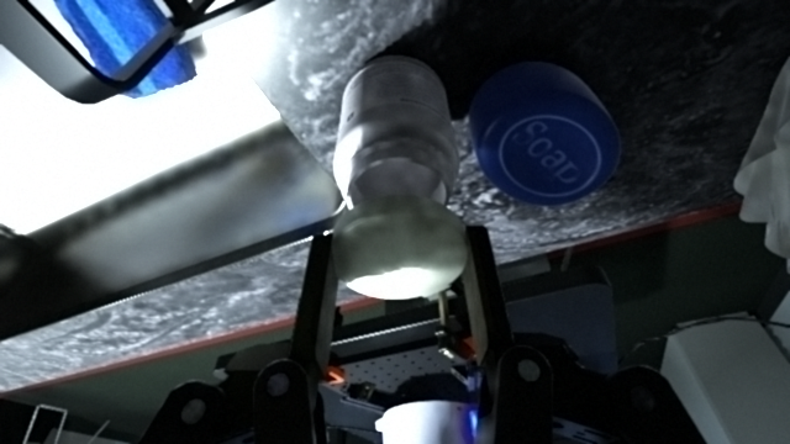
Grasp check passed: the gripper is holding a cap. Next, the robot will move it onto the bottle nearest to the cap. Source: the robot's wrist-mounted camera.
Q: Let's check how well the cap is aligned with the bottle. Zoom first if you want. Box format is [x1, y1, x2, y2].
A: [290, 120, 490, 320]
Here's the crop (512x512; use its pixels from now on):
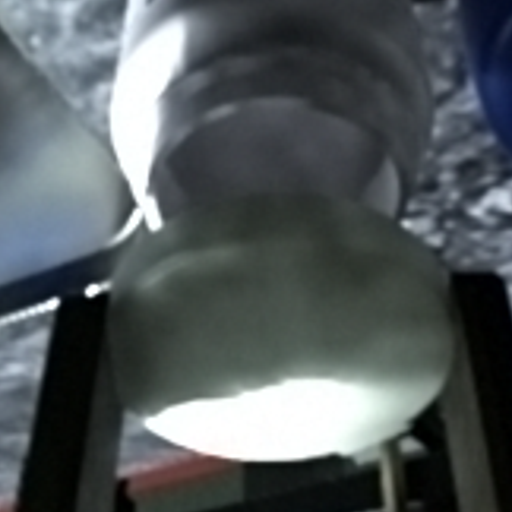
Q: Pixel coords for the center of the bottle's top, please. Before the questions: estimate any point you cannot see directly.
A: (276, 203)
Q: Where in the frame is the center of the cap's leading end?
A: (277, 317)
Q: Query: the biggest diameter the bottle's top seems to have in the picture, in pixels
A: 269
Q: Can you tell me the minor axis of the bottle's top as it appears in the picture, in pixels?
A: 191
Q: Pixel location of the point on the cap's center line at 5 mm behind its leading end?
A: (279, 347)
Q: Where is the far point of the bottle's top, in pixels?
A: (279, 289)
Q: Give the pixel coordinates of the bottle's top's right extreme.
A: (411, 199)
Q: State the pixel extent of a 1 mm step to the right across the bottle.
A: 7.2
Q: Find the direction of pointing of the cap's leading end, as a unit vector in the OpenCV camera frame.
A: [-0.03, -0.72, 0.69]
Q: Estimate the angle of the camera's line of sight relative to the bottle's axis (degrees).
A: 45
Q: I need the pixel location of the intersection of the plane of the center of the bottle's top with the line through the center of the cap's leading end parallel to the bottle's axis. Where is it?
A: (275, 211)
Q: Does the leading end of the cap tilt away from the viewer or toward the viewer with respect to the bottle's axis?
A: Away
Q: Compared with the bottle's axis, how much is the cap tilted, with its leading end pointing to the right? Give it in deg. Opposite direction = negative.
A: -1
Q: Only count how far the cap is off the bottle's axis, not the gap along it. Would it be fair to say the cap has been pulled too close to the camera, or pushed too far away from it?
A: pushed
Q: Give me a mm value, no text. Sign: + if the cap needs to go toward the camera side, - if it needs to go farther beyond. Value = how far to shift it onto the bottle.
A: 1.6
